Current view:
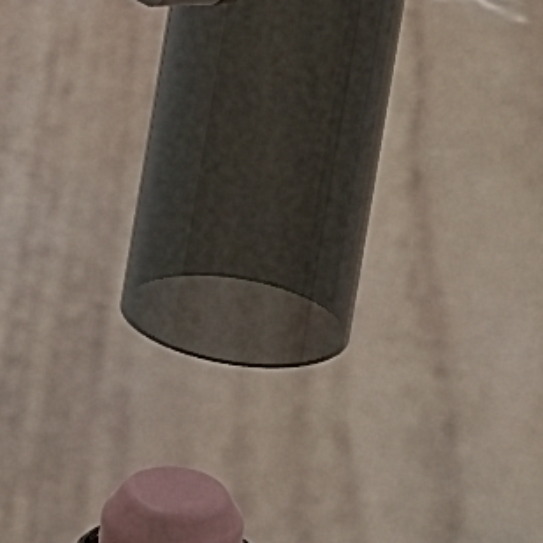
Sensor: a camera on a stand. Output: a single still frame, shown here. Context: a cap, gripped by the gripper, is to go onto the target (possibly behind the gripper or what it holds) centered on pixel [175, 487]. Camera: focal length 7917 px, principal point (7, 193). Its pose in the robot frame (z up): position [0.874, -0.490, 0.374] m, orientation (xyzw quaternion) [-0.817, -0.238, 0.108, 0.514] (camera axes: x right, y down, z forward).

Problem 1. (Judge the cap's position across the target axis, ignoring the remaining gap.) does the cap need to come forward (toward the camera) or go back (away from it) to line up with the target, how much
forward, 4.5 mm
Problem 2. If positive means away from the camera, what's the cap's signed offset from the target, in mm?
+4.5 mm
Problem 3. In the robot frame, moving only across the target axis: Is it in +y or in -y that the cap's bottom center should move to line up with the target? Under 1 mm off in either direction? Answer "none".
-y
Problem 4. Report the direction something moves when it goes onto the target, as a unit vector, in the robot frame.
[0.00, 0.00, -1.00]
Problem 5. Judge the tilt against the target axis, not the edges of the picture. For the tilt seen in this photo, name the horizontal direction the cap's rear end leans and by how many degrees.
Right, 4°
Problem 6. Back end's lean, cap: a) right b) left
a
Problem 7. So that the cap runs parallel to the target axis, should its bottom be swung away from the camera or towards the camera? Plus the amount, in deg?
5° away
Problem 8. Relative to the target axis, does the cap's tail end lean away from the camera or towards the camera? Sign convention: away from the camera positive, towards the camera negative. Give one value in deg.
+5
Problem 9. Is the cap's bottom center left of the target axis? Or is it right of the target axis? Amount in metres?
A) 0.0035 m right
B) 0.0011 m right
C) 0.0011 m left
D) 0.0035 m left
A
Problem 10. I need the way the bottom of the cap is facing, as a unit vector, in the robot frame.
[-0.02, -0.11, -0.99]
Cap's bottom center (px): (234, 321)
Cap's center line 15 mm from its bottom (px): (262, 148)
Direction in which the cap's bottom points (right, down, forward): [-0.14, 0.92, 0.37]
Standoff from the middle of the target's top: 0.0131 m
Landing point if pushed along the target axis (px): (221, 464)
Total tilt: 6°
